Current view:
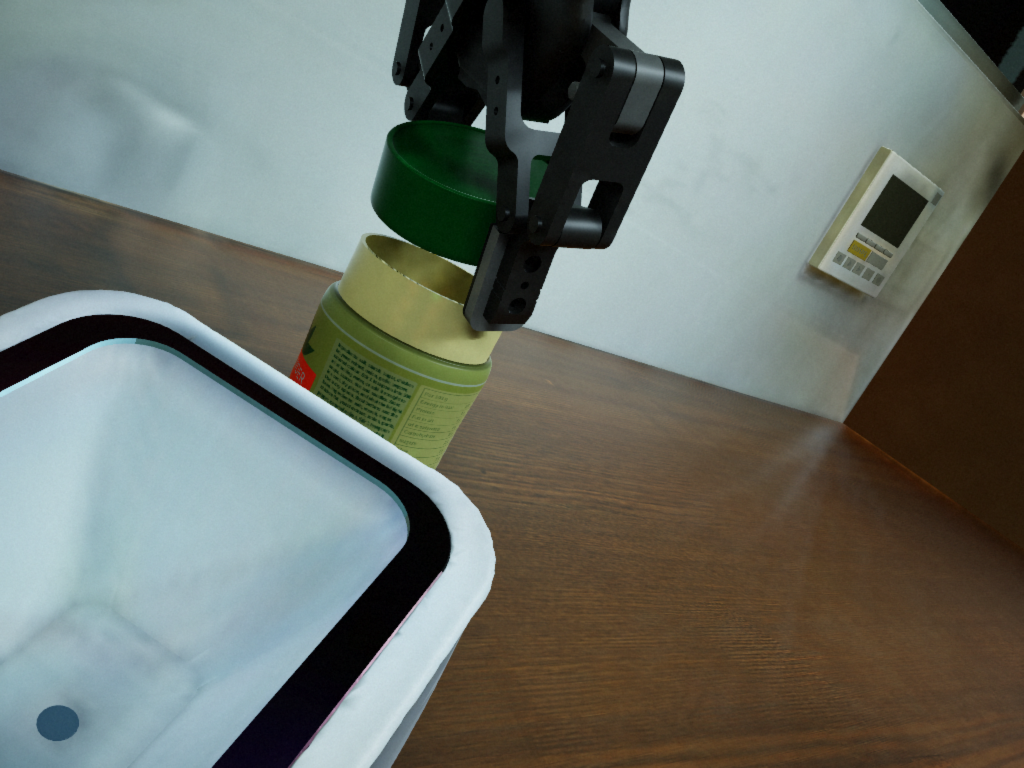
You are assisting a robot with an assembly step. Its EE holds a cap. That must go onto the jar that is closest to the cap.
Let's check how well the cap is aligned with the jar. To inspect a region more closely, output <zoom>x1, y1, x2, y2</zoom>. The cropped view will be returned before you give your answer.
<zoom>270, 90, 610, 430</zoom>
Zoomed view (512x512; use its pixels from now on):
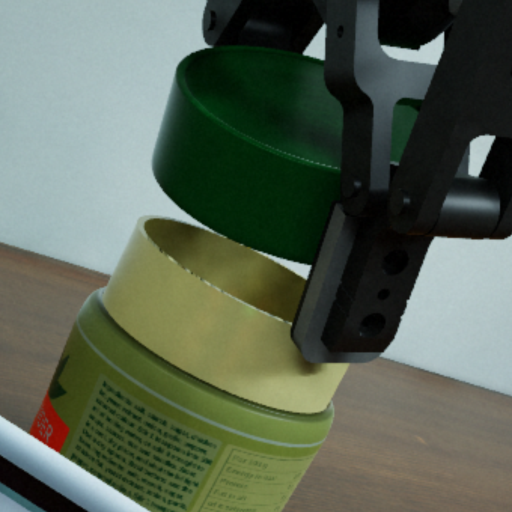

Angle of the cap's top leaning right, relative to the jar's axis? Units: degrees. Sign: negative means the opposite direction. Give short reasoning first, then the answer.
Lower end at [292, 194]
20 mm back along its center line: [315, 118]
If it were straight, that would be at [330, 118]
The difference has a component of 13.8 px left
At about 4.33 px/mm, that's 13.8 / 4.33 = 3.2 mm
Its top leans asin(3.2 / 20) = 9° that way, so its lower end points right
So: -9

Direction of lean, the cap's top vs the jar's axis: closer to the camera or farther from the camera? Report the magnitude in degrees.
closer, 16 degrees
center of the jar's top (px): [253, 276]
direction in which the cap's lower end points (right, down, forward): [-0.29, 0.79, 0.54]
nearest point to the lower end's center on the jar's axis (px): [294, 195]
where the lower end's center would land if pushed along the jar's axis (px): [252, 275]
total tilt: 18 degrees
